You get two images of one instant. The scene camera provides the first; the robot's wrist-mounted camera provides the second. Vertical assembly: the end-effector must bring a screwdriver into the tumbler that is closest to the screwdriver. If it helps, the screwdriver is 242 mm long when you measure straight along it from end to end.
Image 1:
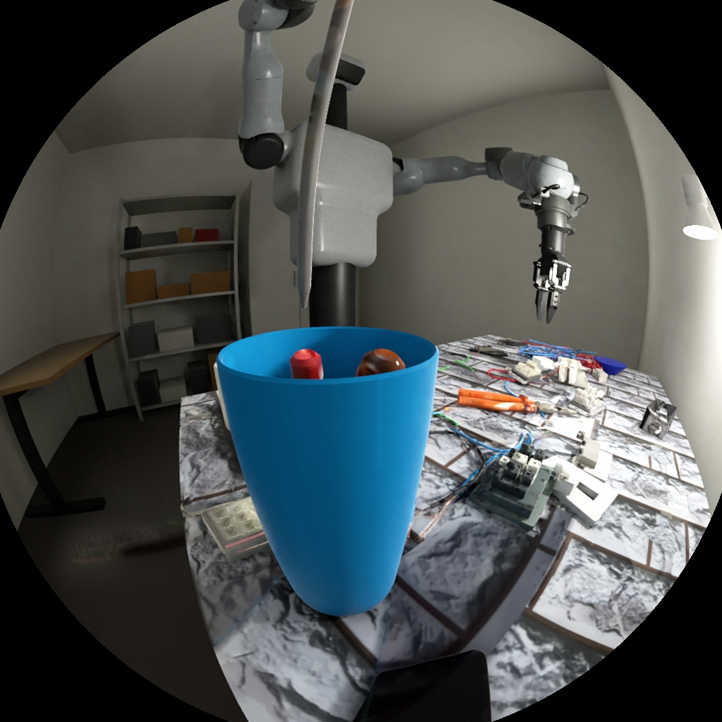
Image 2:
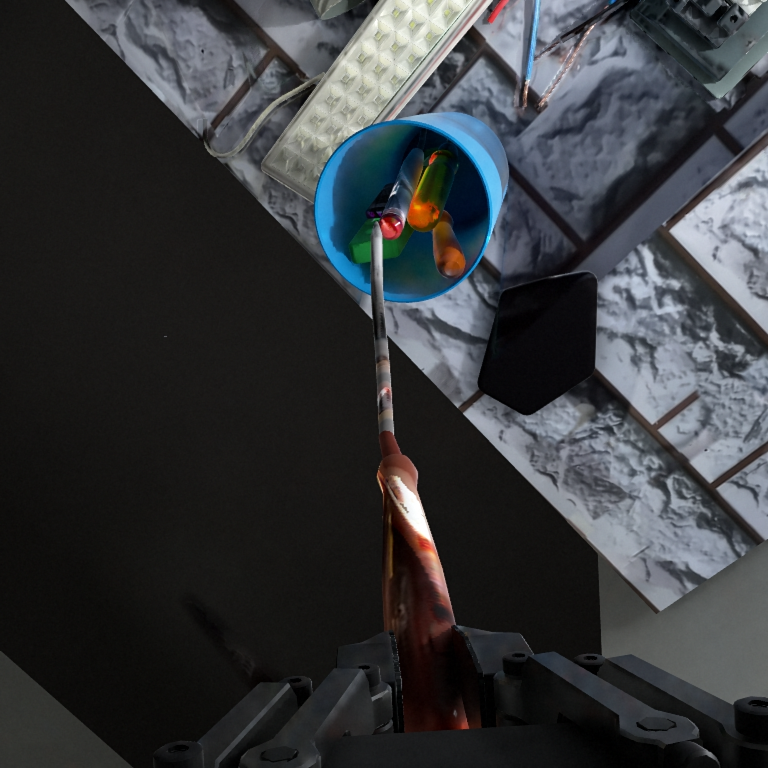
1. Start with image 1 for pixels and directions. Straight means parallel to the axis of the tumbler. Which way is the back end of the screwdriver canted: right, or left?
It's canted right.

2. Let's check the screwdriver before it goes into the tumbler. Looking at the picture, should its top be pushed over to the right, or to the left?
Left

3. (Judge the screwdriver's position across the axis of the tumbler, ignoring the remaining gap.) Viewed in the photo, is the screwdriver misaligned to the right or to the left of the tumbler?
Left

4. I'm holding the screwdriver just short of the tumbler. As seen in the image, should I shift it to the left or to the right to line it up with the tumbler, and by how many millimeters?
To the right, 8.6 mm

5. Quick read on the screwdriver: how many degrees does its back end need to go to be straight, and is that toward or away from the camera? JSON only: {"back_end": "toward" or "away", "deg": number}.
{"back_end": "away", "deg": 25}

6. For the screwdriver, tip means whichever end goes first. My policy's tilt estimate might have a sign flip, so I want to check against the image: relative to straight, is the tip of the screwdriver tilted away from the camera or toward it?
The tip is tilted away from the camera.
